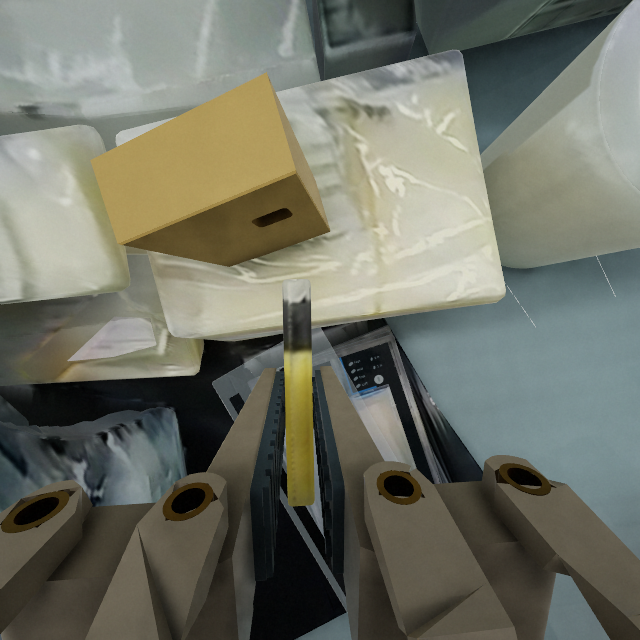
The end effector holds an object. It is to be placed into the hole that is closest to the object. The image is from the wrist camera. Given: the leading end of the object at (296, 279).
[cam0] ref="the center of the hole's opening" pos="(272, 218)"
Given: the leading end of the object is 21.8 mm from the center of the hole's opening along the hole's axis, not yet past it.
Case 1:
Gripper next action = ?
Swing the object's back end 16 degrees right and 3 degrees to the near side, pivoting on its leading end. Twist it 14 degrees counterclockwise, as seen from its back end. Shift the object 1.7 mm left and 2.9 mm to the near side. Then guide it straight in.
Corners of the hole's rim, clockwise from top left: (249, 221), (286, 206), (294, 215), (260, 228)
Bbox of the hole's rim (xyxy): [249, 206, 294, 228]
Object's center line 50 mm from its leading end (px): (299, 416)
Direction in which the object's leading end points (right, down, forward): [-0.02, -1.00, -0.07]
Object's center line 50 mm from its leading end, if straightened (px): (336, 412)
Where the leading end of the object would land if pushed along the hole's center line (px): (278, 219)
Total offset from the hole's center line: 3.4 mm
